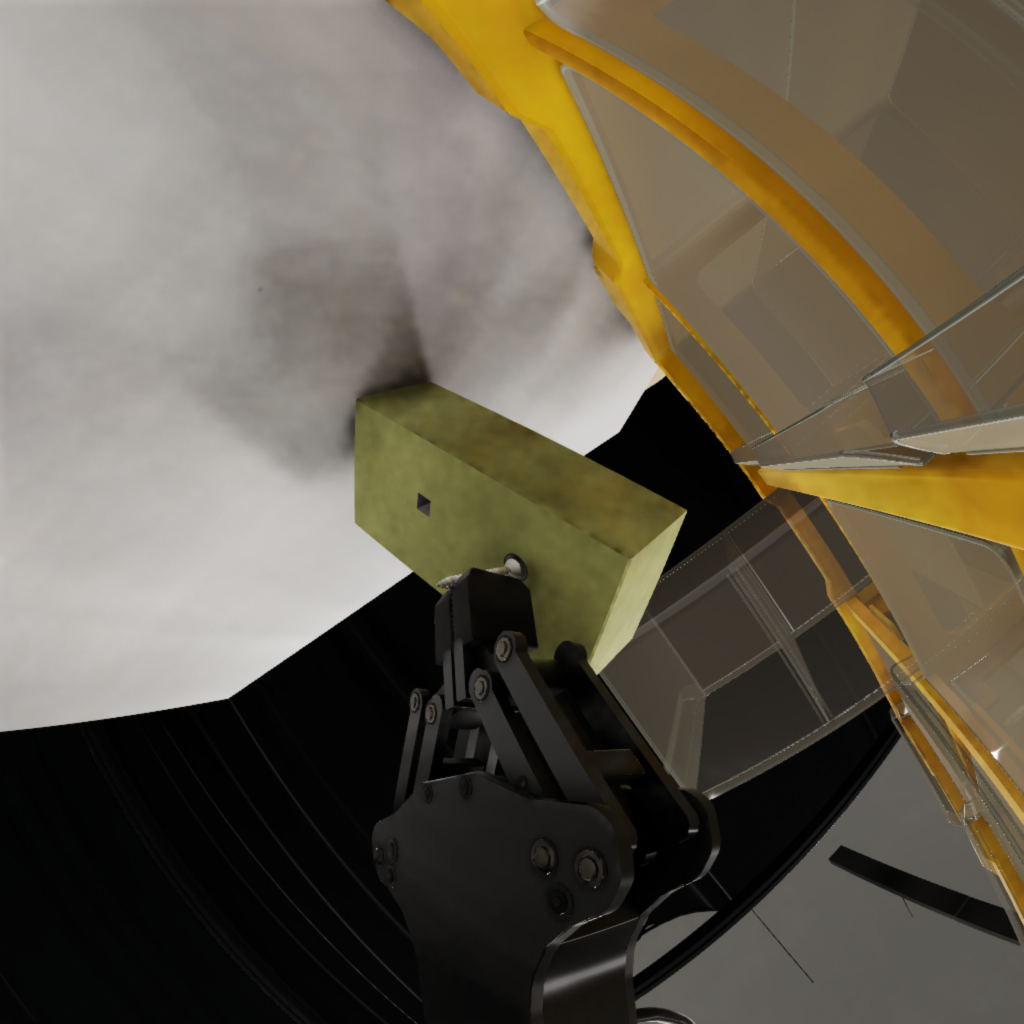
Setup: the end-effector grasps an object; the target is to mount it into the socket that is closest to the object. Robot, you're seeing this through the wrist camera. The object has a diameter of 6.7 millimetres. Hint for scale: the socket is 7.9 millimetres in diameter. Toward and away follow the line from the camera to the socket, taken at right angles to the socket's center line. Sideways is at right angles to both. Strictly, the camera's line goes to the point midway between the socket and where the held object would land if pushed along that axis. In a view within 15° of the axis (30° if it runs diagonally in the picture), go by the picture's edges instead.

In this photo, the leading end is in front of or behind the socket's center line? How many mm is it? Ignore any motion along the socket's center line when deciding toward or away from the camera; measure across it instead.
2.3 mm in front
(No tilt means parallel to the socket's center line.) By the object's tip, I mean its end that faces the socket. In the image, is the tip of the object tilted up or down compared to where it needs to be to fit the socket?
down
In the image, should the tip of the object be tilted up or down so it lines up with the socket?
up
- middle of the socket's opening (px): (515, 567)
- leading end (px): (513, 570)
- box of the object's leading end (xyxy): [505, 558, 522, 582]
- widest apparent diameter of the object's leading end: 25 px
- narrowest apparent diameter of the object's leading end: 17 px
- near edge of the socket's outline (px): (523, 562)
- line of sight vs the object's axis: 47.3°
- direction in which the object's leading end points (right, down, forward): [0.72, -0.06, 0.69]
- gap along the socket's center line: 3.1 mm
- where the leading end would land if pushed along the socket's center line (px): (521, 566)
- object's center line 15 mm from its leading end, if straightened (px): (475, 594)
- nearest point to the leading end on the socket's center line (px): (508, 572)
